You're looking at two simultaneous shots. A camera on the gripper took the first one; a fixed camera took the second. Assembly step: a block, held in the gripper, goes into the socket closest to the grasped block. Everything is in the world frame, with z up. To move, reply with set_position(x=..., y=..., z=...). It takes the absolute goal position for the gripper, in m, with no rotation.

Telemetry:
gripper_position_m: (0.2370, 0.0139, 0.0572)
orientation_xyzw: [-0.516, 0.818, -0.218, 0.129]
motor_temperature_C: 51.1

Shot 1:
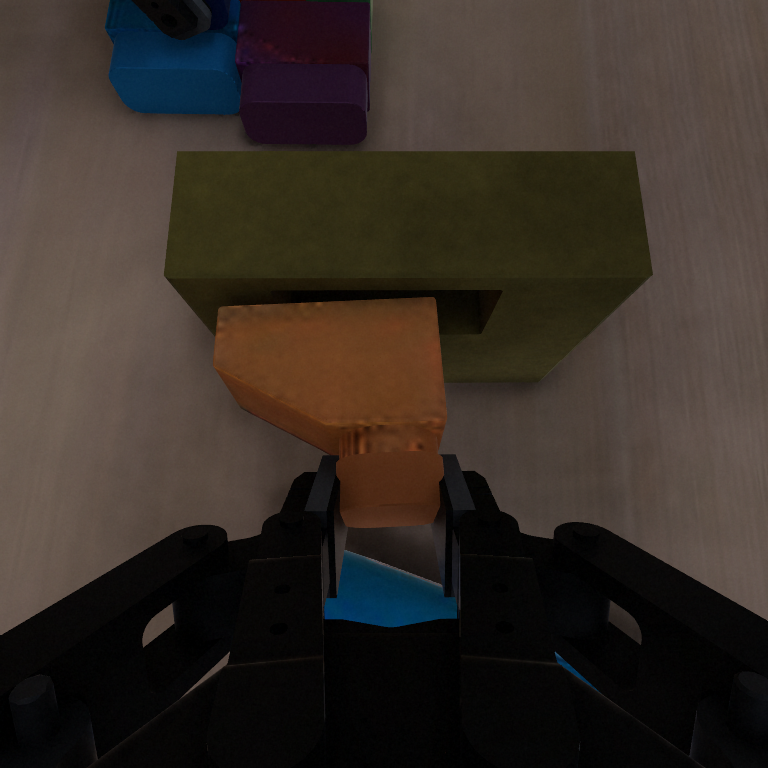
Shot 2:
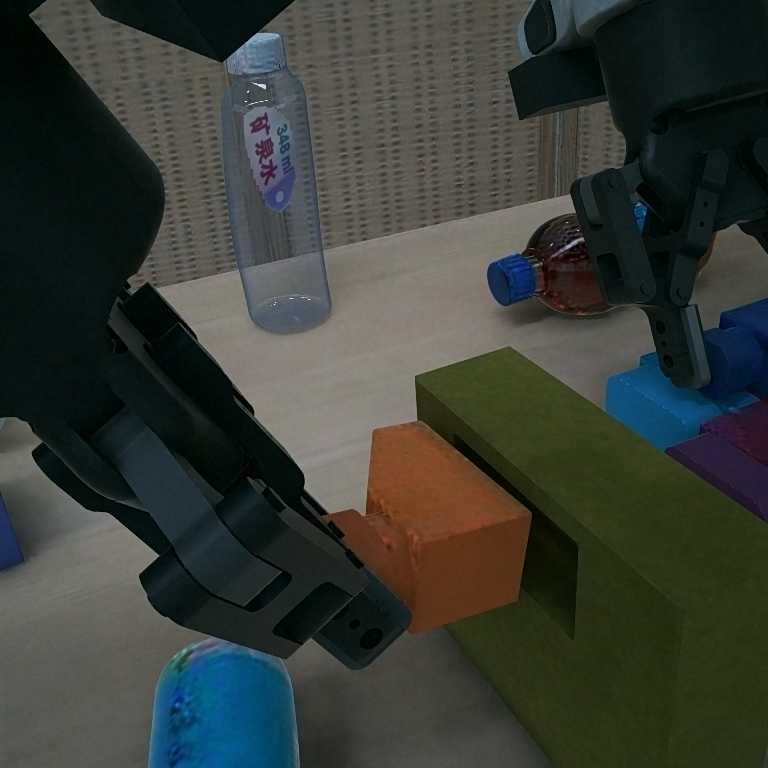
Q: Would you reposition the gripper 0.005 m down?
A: set_position(x=0.2370, y=0.0139, z=0.0522)
